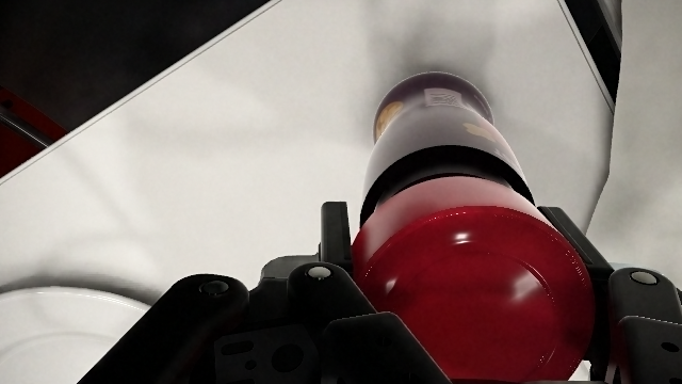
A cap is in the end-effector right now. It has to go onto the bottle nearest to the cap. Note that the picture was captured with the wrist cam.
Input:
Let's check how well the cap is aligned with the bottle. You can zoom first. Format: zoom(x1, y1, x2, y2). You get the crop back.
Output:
zoom(290, 14, 660, 384)
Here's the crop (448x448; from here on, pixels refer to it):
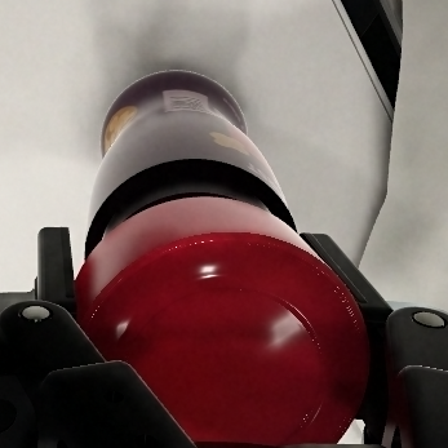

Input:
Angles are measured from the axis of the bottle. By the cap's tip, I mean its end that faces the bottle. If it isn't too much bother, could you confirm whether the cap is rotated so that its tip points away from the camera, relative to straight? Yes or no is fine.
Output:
Yes

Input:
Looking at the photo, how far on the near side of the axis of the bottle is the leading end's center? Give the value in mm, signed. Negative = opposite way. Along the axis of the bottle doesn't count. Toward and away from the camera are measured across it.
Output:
3.3

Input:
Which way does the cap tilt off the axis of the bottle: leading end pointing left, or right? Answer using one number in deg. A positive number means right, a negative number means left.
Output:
-6.9
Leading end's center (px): [196, 321]
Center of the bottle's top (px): [194, 282]
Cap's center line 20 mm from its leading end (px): [218, 373]
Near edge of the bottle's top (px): [181, 192]
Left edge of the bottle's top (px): [97, 295]
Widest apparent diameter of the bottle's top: 196 px
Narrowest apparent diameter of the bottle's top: 172 px
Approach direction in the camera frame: [0.08, -0.38, 0.92]
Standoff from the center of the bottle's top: 22.7 mm
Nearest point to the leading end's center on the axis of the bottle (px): [202, 336]
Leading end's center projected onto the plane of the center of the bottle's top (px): [189, 269]
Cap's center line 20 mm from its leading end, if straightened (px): [205, 382]
